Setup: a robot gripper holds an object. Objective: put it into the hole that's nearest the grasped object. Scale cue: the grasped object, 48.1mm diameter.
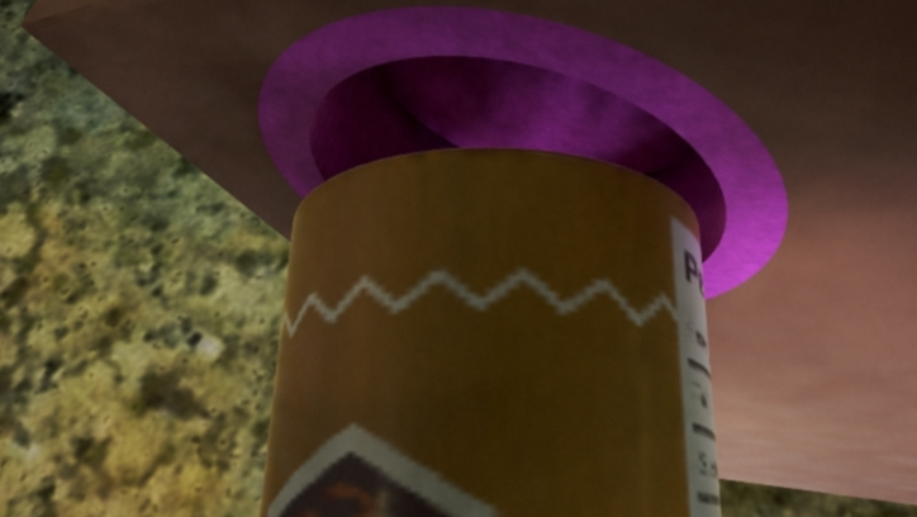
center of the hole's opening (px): (509, 200)
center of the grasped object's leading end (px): (494, 239)
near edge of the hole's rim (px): (545, 68)
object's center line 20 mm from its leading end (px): (491, 403)
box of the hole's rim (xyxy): [310, 56, 725, 294]
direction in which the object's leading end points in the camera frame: [0.03, -0.94, 0.34]
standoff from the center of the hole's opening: 5.7 mm
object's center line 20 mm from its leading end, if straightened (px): (452, 394)
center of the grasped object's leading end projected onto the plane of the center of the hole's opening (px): (505, 200)

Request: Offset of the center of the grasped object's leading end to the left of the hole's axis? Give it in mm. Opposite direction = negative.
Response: 0.5

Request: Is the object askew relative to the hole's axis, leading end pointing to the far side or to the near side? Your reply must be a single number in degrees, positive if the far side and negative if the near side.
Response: -4.4

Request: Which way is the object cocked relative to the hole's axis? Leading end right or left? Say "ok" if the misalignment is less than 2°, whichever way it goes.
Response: left

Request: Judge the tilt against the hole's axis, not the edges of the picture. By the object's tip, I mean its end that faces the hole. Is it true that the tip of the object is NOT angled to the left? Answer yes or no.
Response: no

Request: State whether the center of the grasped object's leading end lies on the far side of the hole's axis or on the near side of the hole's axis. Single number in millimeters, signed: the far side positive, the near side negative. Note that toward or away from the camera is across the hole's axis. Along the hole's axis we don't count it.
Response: 0.2
